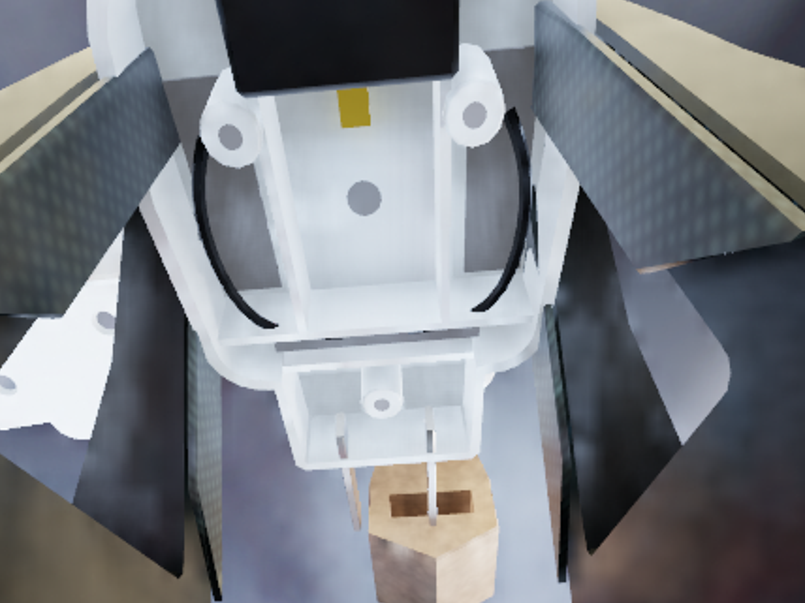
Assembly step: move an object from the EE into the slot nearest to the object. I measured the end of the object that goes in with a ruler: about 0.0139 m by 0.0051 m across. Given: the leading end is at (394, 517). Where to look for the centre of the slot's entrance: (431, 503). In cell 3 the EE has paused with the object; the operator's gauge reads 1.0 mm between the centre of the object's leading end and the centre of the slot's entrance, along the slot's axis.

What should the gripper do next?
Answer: Swing the object's back end 6.7° away from the camera, pivoting on its leading end. Shift the object 6 mm right and 4 mm away from the camera. Then slide it straight in.
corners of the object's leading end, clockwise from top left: (354, 508), (434, 503), (437, 527), (353, 532)
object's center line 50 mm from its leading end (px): (363, 229)
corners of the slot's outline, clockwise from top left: (388, 494), (471, 489), (474, 512), (389, 517)
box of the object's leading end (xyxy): [353, 503, 437, 532]
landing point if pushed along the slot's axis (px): (395, 521)
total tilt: 6.7°
